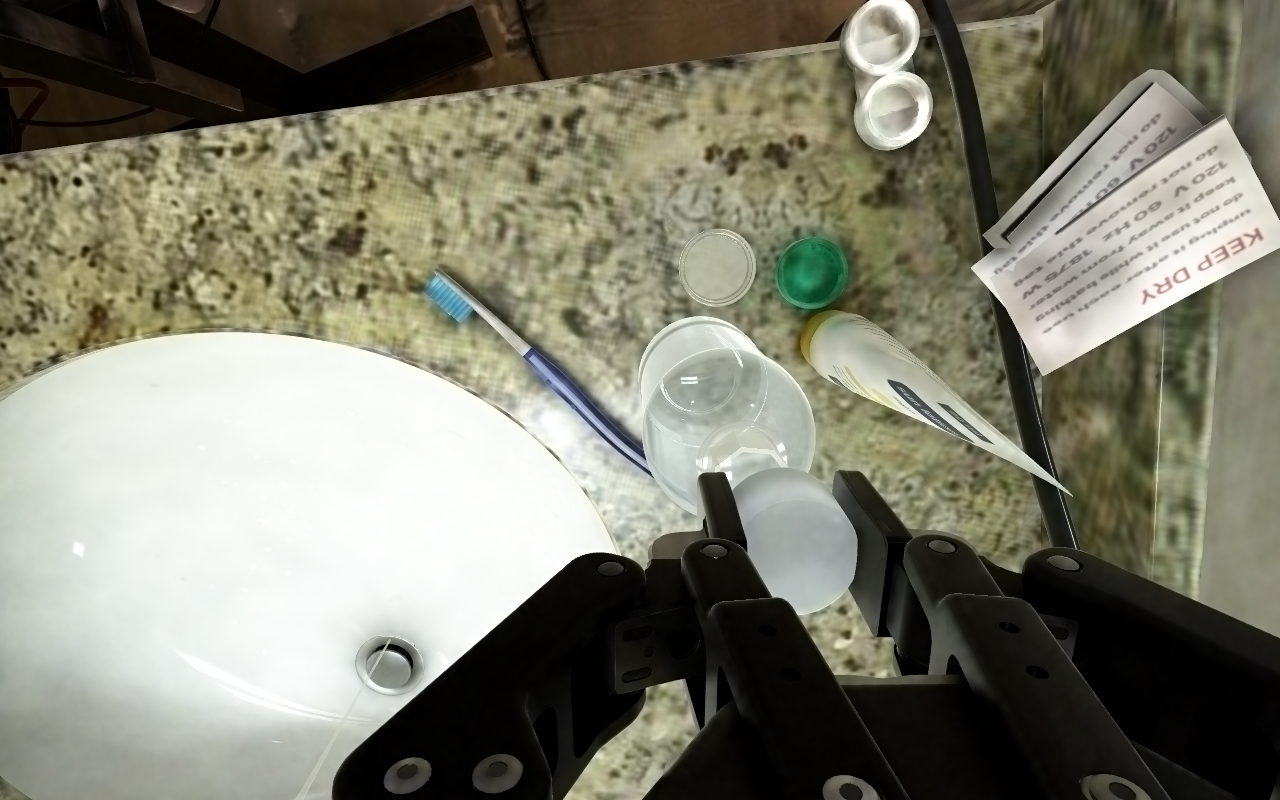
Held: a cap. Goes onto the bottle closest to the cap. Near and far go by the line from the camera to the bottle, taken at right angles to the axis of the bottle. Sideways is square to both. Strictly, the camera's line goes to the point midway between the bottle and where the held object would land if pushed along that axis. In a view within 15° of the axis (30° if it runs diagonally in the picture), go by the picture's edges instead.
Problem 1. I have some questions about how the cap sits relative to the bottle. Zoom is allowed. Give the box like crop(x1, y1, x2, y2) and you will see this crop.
crop(680, 380, 900, 600)
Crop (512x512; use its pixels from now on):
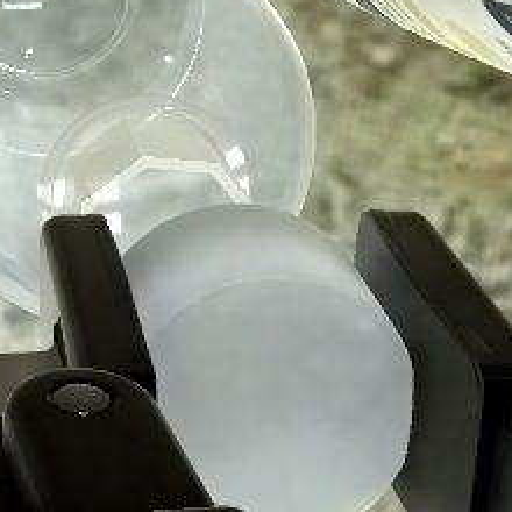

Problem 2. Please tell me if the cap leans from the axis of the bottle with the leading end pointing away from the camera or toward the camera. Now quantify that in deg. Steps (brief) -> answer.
Leading end at (229, 333)
10 mm back along its center line: (250, 377)
If it were straight, that would be at (250, 375)
The difference has a component of 1.8 px away from the camera
At about 9.38 px/mm, that's 1.8 / 9.38 = 0.2 mm
Its rear end leans asin(0.2 / 10) = 1° that way, so its leading end points toward the camera
Answer: 1° toward

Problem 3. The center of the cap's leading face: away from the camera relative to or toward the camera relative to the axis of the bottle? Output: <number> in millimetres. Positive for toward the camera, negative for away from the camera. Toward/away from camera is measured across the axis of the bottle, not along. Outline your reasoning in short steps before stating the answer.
Leading end at (229, 333), bottle at (168, 246)
Gap along the axis ≈ 28.1 mm
Pushed straight on, it lands at (183, 238)
Its miss has a component of 1.4 px toward the camera
Scale that way ≈ 7.75 px/mm
Offset = 1.4 / 7.75 = 0.2 mm
Answer: 0.2

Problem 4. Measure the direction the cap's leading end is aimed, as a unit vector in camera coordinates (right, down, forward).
[-0.01, -0.26, 0.97]

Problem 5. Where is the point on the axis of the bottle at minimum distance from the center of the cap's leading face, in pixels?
(212, 343)
